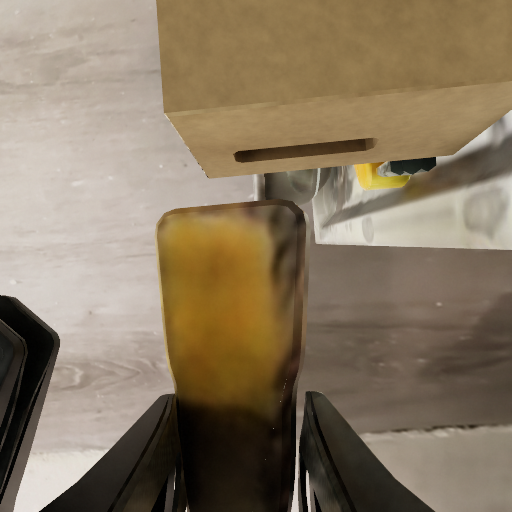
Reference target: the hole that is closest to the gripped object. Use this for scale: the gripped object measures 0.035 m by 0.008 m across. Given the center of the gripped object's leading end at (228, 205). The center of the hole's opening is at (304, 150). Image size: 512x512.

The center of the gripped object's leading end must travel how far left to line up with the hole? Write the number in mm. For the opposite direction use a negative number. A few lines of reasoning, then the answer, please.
Leading end at (228, 205), hole at (304, 150)
Gap along the axis ≈ 16.5 mm
Pushed straight in, it lands at (223, 133)
Its miss has a component of 79.3 px left
Scale that way ≈ 4.08 px/mm
Offset = 79.3 / 4.08 = 19.4 mm
=> -19.4
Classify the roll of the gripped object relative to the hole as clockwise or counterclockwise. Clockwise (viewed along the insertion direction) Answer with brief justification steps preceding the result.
Across its leading end, its midline runs from (166, 211) to (296, 198)
Matched to the hole, that would run from (160, 208) to (298, 201)
So it's rolled about 14° counterclockwise
=> Counterclockwise
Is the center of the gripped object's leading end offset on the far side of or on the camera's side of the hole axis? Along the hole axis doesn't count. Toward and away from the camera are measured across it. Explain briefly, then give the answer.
Leading end at (228, 205), hole at (304, 150)
Gap along the axis ≈ 16.5 mm
Pushed straight in, it lands at (223, 133)
Its miss has a component of 25.4 px towards the camera
Scale that way ≈ 1.33 px/mm
Offset = 25.4 / 1.33 = 19.1 mm
=> Camera's side
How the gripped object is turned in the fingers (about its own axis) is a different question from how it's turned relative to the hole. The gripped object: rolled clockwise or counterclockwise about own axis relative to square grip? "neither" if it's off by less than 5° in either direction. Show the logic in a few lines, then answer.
Across its leading end, its midline runs from (166, 211) to (296, 198)
Square in the fingers, that would run from (159, 208) to (297, 202)
So it's rolled about 18° counterclockwise
=> Counterclockwise
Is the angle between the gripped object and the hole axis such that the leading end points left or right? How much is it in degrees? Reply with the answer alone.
2° right
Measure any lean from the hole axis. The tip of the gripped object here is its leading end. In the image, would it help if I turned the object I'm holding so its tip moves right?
No
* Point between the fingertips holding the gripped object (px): (238, 418)
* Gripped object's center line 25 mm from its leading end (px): (233, 318)
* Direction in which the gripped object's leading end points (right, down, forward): [-0.04, -1.00, 0.07]
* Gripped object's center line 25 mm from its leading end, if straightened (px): (237, 318)
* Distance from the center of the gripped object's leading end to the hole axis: 27.2 mm
